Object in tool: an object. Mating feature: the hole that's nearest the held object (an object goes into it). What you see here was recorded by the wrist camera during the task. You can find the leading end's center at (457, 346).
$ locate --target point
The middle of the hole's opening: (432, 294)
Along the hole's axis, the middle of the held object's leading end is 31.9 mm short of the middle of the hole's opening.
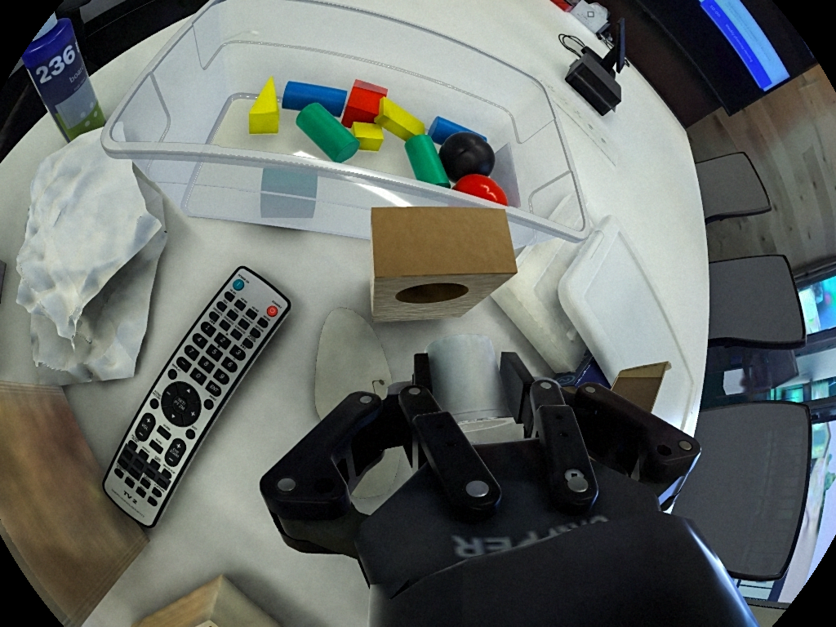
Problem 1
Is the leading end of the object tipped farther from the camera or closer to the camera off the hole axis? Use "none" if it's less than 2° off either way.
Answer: farther
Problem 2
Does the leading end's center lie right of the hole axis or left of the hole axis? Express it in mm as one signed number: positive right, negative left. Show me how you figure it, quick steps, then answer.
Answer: Leading end at (457, 346), hole at (432, 294)
Gap along the axis ≈ 31.9 mm
Pushed straight in, it lands at (451, 290)
Its miss has a component of 19.8 px right
Scale that way ≈ 1.75 px/mm
Offset = 19.8 / 1.75 = 11.3 mm
=> +11.3
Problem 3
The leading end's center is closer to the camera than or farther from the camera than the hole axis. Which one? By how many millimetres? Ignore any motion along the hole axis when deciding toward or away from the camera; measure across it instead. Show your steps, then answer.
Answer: Leading end at (457, 346), hole at (432, 294)
Gap along the axis ≈ 31.9 mm
Pushed straight in, it lands at (451, 290)
Its miss has a component of 1.8 px closer to the camera
Scale that way ≈ 0.46 px/mm
Offset = 1.8 / 0.46 = 3.9 mm
=> 3.9 mm closer
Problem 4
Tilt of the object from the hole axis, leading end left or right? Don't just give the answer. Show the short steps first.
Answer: Leading end at (457, 346)
30 mm back along its center line: (465, 399)
If it were straight, that would be at (463, 401)
The difference has a component of 1.7 px right
At about 1.89 px/mm, that's 1.7 / 1.89 = 0.9 mm
Its tail end leans asin(0.9 / 30) = 2° that way, so its leading end points left
=> left
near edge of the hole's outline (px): (429, 283)
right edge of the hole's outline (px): (468, 290)
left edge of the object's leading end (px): (424, 350)
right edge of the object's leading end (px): (490, 341)
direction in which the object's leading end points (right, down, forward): [-0.09, -0.89, 0.45]
